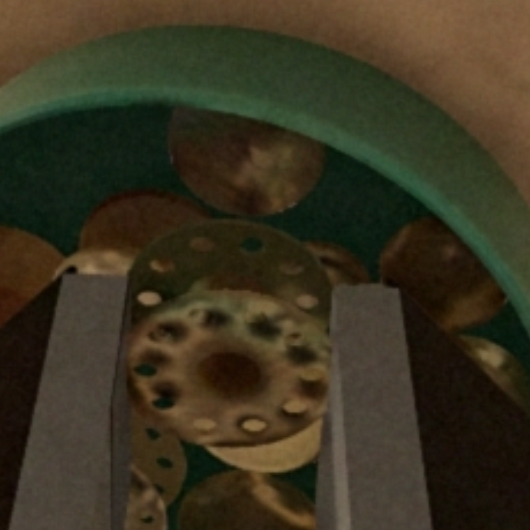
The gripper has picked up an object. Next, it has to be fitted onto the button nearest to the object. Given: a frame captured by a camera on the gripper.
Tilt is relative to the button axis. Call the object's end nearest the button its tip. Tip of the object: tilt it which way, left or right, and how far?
13° to the right
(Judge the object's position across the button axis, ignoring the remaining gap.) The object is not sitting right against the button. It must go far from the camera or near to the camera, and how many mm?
Near to the camera, by 3 mm.
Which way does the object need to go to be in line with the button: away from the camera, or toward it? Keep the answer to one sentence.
It needs to go toward the camera.
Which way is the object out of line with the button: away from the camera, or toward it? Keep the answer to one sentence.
It is out of line away from the camera.
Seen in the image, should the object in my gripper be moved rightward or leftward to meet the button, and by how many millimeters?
Leftward, 4 mm
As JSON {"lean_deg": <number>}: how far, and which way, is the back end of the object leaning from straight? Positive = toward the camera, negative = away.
{"lean_deg": -5}
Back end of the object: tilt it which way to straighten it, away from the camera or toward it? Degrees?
Toward the camera, 5°
